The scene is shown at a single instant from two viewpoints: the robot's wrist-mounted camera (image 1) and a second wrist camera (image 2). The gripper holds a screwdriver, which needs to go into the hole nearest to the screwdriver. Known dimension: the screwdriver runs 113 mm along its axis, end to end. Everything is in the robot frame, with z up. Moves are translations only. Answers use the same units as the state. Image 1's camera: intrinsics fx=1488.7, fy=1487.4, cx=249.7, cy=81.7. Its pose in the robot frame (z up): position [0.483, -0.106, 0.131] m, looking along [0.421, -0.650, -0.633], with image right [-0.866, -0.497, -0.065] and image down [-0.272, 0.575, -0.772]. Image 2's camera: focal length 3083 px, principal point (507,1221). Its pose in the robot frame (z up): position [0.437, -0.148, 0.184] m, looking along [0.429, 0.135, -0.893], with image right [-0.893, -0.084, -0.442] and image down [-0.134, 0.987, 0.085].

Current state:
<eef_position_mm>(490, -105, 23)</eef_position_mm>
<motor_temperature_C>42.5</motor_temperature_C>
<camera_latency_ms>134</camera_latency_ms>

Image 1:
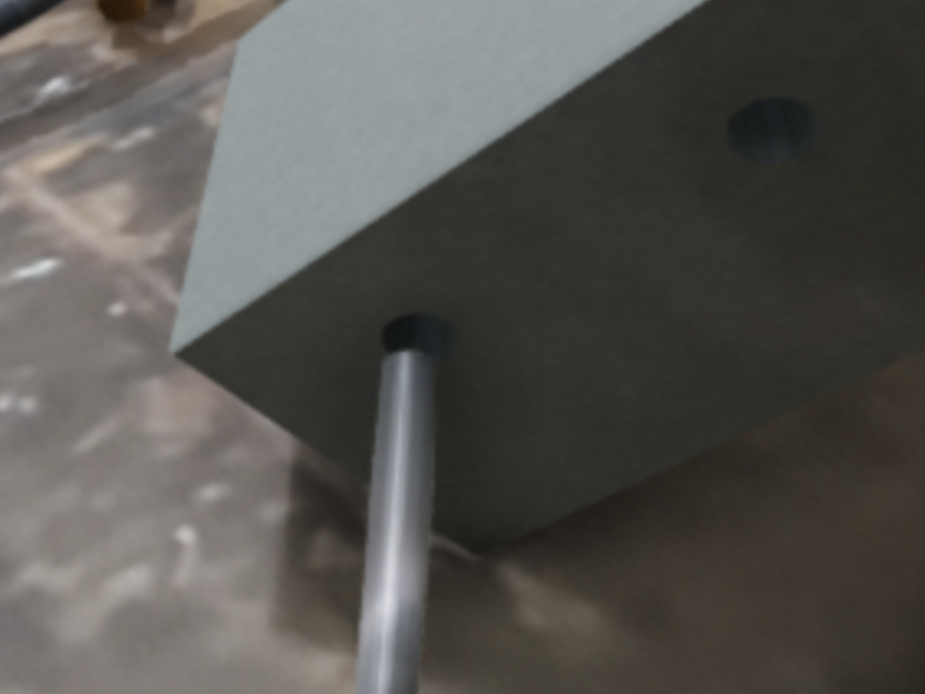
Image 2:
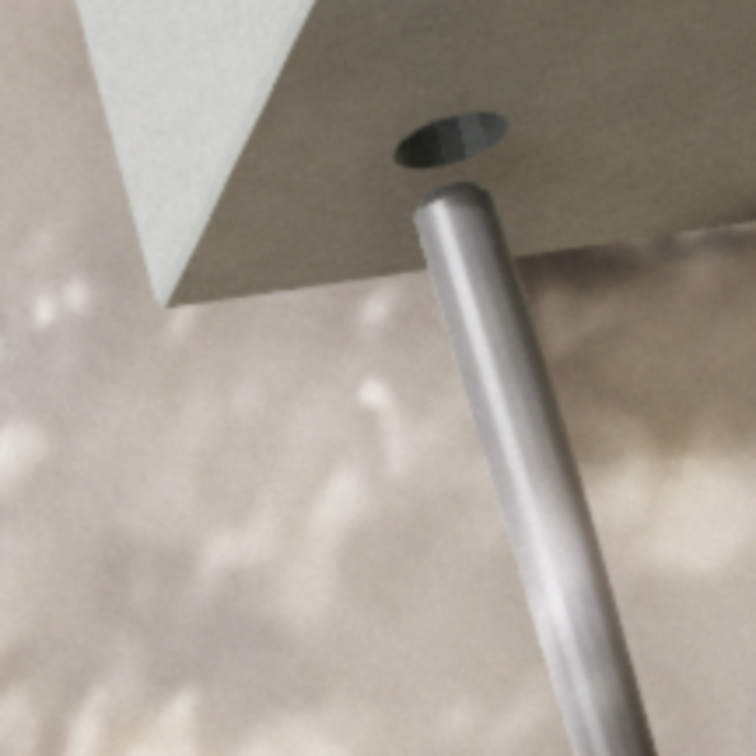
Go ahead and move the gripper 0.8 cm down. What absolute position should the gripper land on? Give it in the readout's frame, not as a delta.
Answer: (490, -105, 15)

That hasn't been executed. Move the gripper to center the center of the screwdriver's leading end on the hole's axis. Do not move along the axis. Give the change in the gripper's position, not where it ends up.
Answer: (-1, 0, -1)
